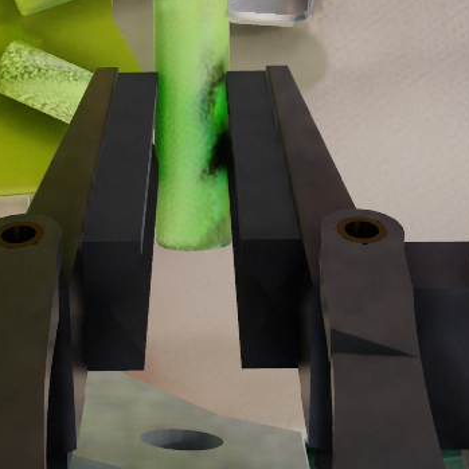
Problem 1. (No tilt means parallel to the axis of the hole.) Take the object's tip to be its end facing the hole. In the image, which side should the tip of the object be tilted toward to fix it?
Left

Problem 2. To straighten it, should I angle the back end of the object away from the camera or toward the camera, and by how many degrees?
Away from the camera, 8 degrees
